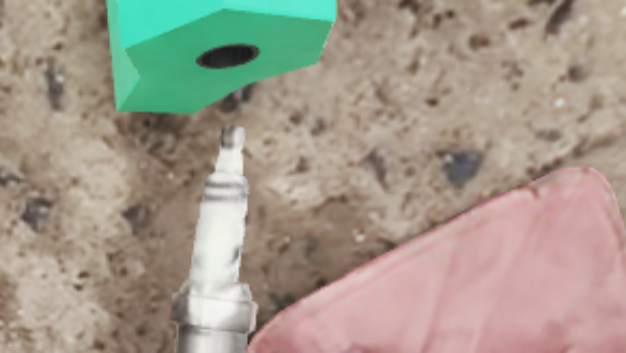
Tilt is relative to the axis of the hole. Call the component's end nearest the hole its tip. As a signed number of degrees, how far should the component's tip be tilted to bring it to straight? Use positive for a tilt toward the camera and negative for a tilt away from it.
+5°
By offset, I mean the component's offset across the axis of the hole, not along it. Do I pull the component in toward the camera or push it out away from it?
Push it out away from the camera, 9.2 mm.
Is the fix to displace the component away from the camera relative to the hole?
Yes
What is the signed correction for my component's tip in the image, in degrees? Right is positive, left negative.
-10°
